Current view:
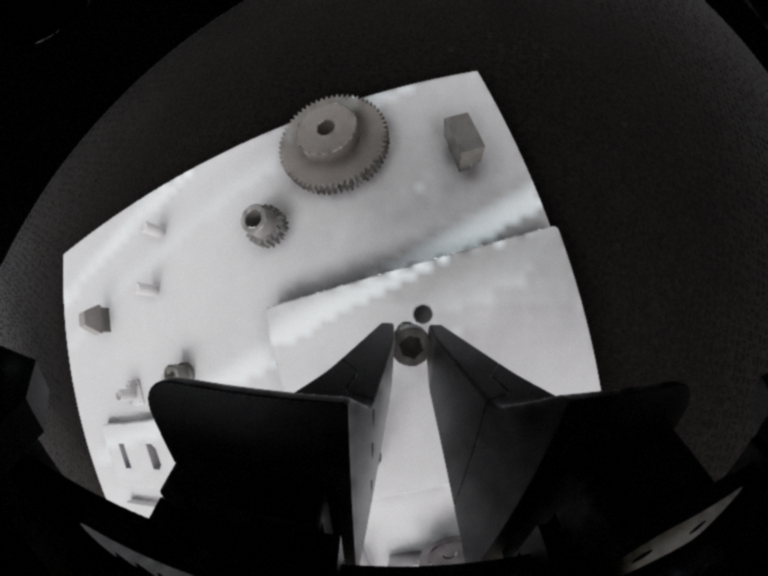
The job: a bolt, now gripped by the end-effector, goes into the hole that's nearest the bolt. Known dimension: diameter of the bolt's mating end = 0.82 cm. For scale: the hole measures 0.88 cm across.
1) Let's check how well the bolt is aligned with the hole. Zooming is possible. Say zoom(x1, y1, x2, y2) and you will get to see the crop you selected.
zoom(370, 280, 470, 380)
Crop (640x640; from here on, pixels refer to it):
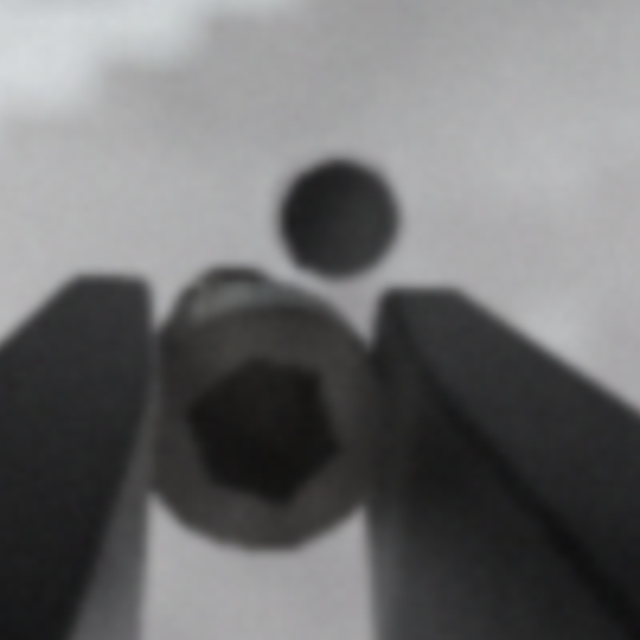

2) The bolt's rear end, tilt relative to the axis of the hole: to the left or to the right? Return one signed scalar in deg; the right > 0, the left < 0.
+7

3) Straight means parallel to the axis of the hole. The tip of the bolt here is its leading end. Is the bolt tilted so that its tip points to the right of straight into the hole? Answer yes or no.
no

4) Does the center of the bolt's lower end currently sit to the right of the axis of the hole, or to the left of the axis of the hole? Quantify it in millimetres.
left, 6.2 mm

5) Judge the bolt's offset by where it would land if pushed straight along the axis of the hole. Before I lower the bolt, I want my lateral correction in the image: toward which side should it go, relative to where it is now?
The right.

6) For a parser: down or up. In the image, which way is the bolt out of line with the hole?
down

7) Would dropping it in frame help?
No

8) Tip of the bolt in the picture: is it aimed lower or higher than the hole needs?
higher

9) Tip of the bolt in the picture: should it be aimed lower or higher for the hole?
lower

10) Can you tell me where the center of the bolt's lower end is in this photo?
(232, 330)

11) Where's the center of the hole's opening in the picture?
(335, 212)

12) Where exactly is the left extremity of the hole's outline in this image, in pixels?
(270, 213)

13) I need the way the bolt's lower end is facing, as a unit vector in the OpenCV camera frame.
[0.01, -0.04, 1.00]

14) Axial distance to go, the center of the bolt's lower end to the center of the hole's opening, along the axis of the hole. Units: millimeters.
Unclear from nearly end-on: roughly 5 to 21 mm. A look from the side would settle it.

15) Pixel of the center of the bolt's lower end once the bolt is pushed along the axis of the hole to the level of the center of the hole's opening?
(247, 326)
